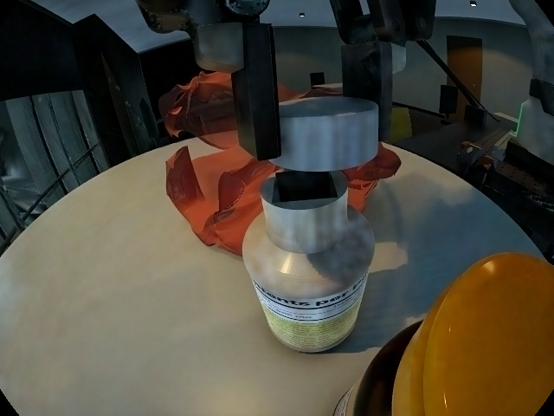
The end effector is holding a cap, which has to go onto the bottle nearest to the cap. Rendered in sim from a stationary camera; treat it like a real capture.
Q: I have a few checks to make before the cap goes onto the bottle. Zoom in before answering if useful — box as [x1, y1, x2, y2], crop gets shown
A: [200, 70, 410, 280]
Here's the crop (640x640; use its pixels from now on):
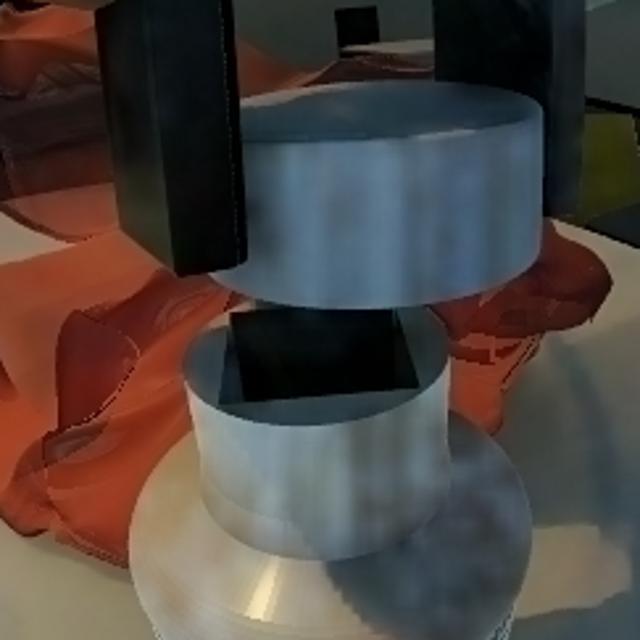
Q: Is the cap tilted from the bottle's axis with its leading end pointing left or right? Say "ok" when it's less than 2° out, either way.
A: ok
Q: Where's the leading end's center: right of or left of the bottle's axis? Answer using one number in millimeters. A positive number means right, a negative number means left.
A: 7.3
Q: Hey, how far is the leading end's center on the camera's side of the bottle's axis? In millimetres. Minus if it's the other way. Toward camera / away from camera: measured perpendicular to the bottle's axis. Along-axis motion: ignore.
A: -7.0
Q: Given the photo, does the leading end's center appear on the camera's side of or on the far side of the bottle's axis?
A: Far side
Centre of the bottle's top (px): (315, 345)
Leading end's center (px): (370, 235)
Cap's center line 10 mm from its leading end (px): (364, 151)
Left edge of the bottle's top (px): (182, 354)
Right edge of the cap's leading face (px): (534, 228)
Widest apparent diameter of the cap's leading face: 338 px
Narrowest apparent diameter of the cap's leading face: 120 px
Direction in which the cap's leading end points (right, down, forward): [0.14, 0.82, 0.56]
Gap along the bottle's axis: 10.3 mm
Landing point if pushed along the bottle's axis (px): (374, 313)
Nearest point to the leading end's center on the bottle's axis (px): (307, 263)
